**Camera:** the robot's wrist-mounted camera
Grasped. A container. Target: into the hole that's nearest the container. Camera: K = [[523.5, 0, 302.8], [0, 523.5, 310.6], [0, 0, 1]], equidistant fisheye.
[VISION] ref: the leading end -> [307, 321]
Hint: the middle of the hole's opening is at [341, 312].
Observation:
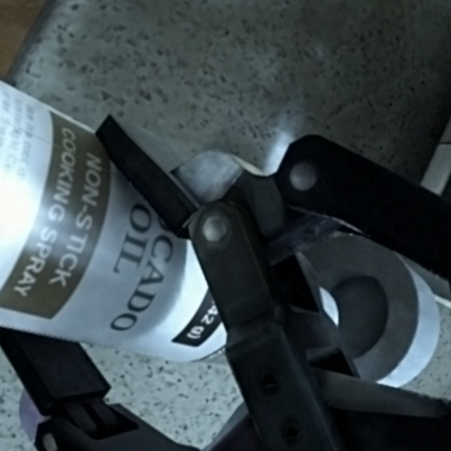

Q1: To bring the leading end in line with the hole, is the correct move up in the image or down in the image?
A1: Up
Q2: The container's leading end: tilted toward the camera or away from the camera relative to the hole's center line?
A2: Toward
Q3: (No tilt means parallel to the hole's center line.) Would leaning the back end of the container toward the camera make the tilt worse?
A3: No
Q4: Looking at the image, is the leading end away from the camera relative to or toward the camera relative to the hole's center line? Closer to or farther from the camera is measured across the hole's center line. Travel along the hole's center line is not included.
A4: Away
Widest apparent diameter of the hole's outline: 98 px
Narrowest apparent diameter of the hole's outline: 90 px
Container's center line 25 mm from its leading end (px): [274, 309]
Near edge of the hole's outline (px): [385, 326]
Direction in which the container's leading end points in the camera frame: [0.51, 0.20, 0.84]
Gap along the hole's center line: 8.9 mm
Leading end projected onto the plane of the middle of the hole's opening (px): [315, 323]
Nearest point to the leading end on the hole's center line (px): [333, 309]
